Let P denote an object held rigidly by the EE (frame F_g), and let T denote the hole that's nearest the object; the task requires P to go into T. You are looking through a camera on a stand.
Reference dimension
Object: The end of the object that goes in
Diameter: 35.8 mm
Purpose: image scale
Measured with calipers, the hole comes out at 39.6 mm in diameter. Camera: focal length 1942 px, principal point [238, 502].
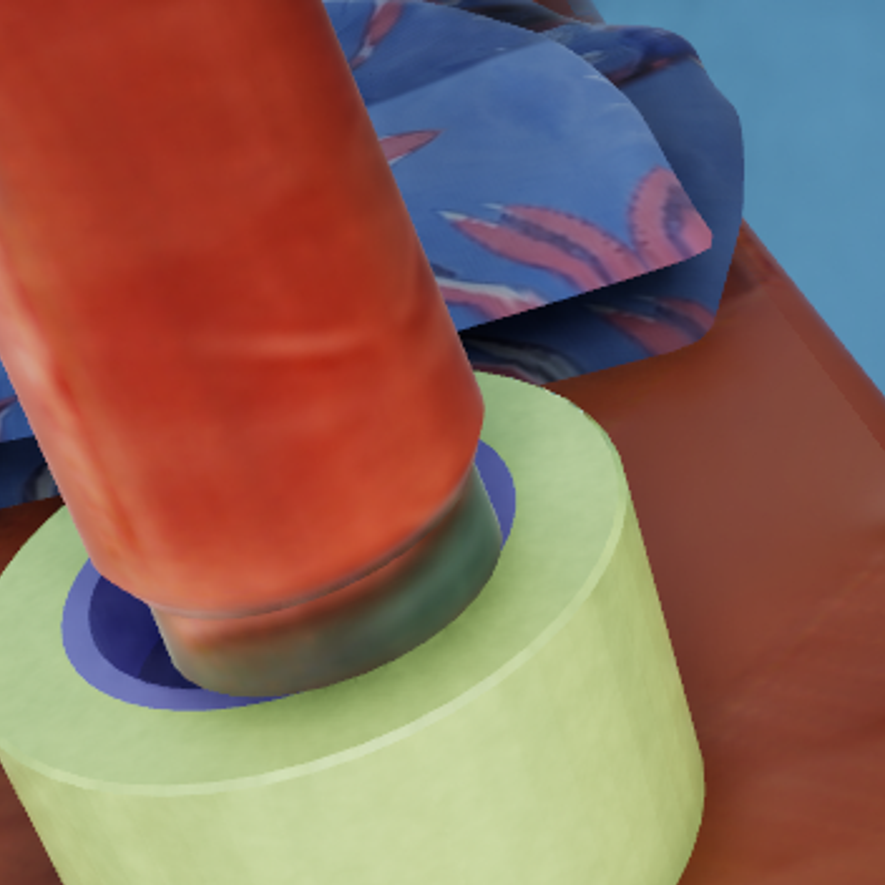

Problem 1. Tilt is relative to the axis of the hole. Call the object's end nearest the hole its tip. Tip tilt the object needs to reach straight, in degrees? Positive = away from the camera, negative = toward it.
+3.3°
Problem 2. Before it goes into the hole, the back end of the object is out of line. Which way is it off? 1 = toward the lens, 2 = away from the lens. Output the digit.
2
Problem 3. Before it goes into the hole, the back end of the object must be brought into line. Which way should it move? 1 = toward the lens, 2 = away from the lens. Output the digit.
1
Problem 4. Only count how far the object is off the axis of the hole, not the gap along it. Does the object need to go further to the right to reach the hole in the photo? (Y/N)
N
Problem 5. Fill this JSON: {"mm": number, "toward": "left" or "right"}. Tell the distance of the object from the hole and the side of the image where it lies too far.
{"mm": 3.1, "toward": "right"}
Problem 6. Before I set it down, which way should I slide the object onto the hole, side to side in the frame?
Left
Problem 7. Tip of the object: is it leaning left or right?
Right.
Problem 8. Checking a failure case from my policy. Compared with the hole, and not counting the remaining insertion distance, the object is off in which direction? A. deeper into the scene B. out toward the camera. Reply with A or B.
B
